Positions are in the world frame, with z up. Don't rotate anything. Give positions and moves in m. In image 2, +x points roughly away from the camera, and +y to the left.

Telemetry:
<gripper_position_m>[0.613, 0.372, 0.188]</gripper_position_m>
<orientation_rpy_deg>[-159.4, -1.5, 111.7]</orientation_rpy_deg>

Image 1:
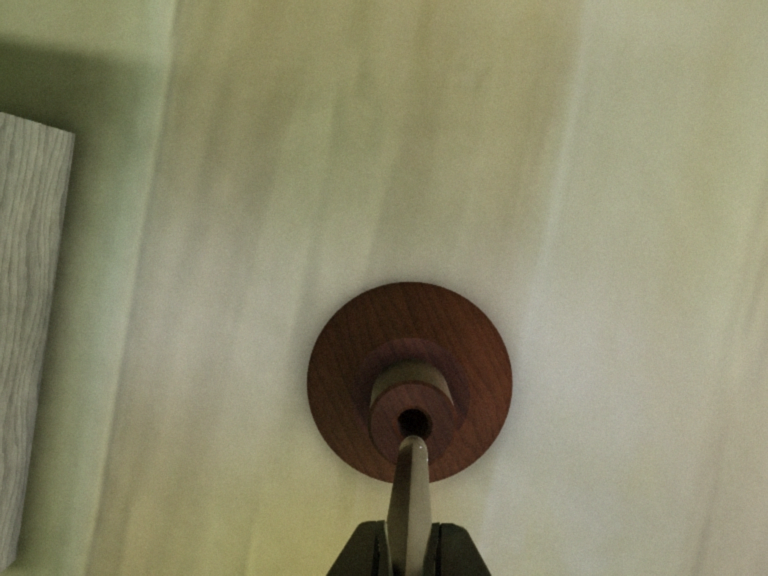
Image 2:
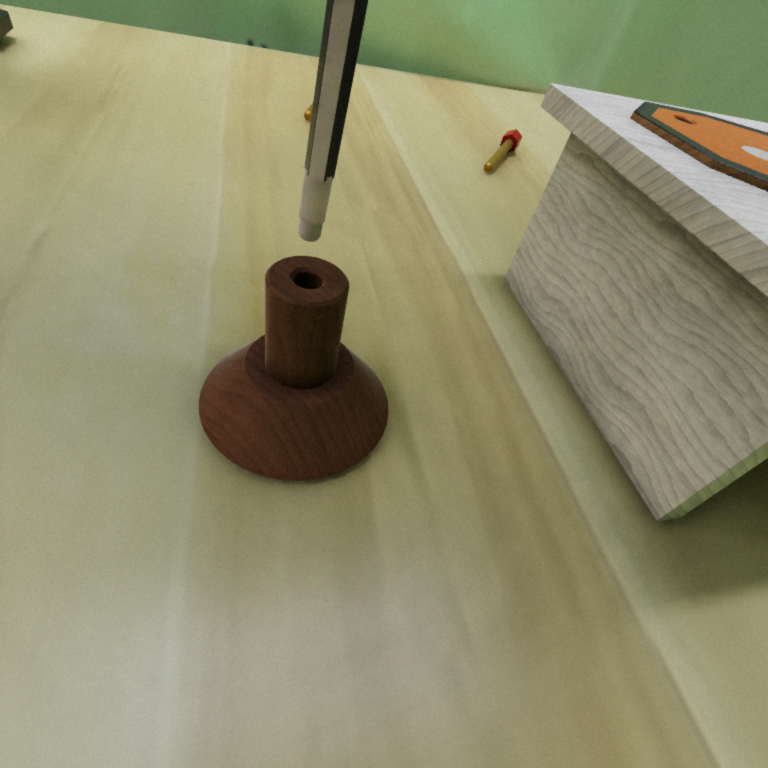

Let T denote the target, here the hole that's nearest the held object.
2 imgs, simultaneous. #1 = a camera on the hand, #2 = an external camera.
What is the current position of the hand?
[0.613, 0.372, 0.188]

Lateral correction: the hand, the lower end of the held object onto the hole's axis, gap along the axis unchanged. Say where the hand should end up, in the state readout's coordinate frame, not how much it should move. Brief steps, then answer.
Now at [0.613, 0.372, 0.188]
Move by [-0.003, -0.001, 0.000]
x: 0.613 - 0.003 = 0.610
y: 0.372 - 0.001 = 0.371
z: 0.188 + 0.000 = 0.188
=> [0.610, 0.371, 0.188]
